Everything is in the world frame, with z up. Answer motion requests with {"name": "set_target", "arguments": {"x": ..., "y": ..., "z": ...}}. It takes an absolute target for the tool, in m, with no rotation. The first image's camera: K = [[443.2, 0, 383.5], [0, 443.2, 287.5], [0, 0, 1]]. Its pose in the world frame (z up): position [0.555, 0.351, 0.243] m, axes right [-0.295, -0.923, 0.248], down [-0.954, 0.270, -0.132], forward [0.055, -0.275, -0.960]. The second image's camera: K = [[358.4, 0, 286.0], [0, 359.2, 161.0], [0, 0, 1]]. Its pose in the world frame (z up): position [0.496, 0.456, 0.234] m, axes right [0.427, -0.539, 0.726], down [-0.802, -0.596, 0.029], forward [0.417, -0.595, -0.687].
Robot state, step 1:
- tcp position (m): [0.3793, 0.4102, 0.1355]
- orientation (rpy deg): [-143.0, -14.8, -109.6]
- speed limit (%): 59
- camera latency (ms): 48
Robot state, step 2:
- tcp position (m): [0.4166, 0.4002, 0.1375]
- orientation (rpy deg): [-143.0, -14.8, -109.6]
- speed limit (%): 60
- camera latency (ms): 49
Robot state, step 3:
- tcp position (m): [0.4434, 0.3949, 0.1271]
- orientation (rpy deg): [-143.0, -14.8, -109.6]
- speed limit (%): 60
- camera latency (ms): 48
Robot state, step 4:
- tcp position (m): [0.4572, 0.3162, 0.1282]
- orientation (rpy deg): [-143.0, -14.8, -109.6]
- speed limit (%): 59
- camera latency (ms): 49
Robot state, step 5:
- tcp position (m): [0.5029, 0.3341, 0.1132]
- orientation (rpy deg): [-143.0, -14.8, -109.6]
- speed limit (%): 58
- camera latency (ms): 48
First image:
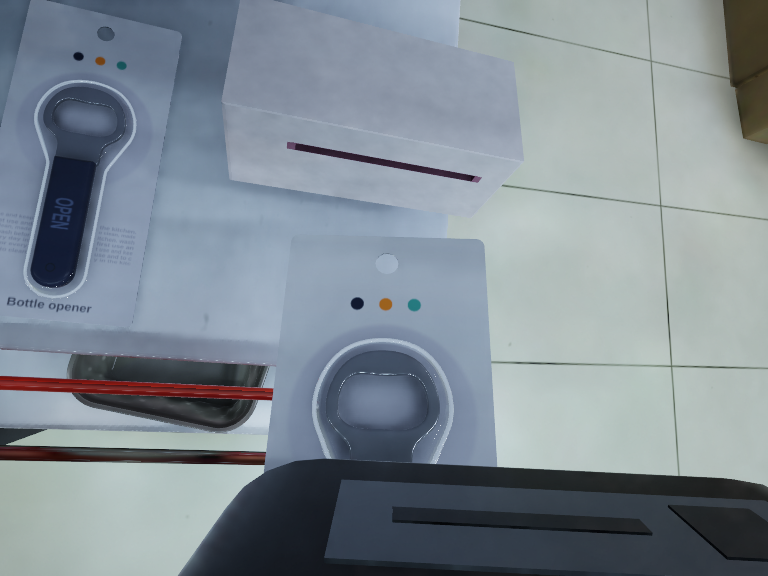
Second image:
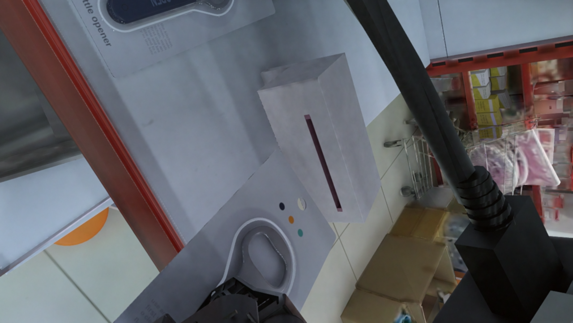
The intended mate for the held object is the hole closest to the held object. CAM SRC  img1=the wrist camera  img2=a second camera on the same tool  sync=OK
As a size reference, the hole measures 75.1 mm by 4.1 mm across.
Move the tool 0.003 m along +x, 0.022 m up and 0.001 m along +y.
{"name": "set_target", "arguments": {"x": 0.5059, "y": 0.3351, "z": 0.1352}}
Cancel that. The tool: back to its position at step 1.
{"name": "set_target", "arguments": {"x": 0.3793, "y": 0.4102, "z": 0.1355}}
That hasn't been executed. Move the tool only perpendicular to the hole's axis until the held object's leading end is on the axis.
{"name": "set_target", "arguments": {"x": 0.5023, "y": 0.3339, "z": 0.1107}}
